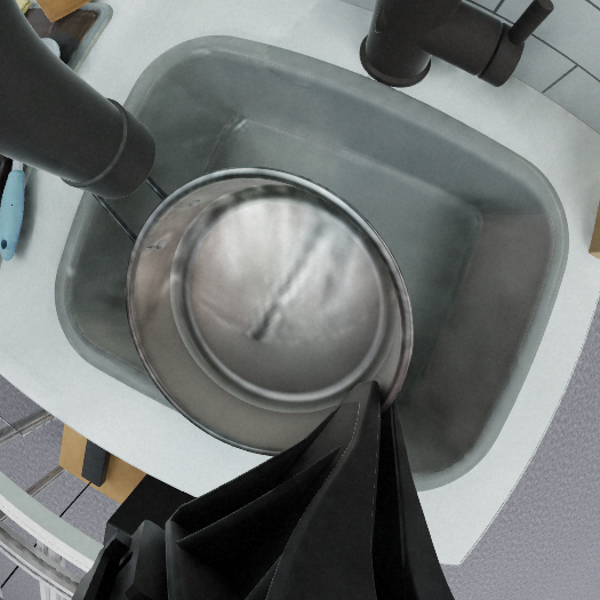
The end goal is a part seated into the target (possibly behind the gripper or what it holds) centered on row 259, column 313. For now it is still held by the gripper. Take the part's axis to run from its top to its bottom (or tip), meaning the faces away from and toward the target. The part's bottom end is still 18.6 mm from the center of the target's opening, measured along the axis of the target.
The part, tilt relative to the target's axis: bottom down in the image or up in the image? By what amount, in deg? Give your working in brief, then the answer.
Bottom at [277, 304]
30 mm back along its center line: [245, 334]
If it were straight, that would be at [267, 313]
The difference has a component of 22.1 px down in the image
At about 3.32 px/mm, that's 22.1 / 3.32 = 6.7 mm
Its top leans asin(6.7 / 30) = 13° that way, so its bottom points up in the image
Answer: 13 degrees up
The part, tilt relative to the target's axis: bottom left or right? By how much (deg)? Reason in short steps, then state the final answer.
Bottom at [277, 304]
30 mm back along its center line: [245, 334]
If it were straight, that would be at [267, 313]
The difference has a component of 23.1 px left
At about 3.31 px/mm, that's 23.1 / 3.31 = 7.0 mm
Its top leans asin(7.0 / 30) = 13° that way, so its bottom points right
Answer: 13 degrees right
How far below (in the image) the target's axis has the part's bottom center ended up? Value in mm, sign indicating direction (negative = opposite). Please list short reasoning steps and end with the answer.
Bottom at [277, 304], target at [313, 259]
Gap along the axis ≈ 18.6 mm
Pushed straight in, it lands at [281, 300]
Its miss has a component of 41.2 px down in the image
Scale that way ≈ 2.35 px/mm
Offset = 41.2 / 2.35 = 17.5 mm
Answer: 17.5
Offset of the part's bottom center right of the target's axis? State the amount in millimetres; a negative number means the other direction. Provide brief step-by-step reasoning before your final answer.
Bottom at [277, 304], target at [313, 259]
Gap along the axis ≈ 18.6 mm
Pushed straight in, it lands at [281, 300]
Its miss has a component of 31.6 px left
Scale that way ≈ 2.35 px/mm
Offset = 31.6 / 2.35 = 13.4 mm
Answer: -13.4
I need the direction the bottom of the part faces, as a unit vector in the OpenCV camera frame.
[0.24, -0.22, 0.95]
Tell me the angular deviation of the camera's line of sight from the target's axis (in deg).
2
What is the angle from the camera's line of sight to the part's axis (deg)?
27
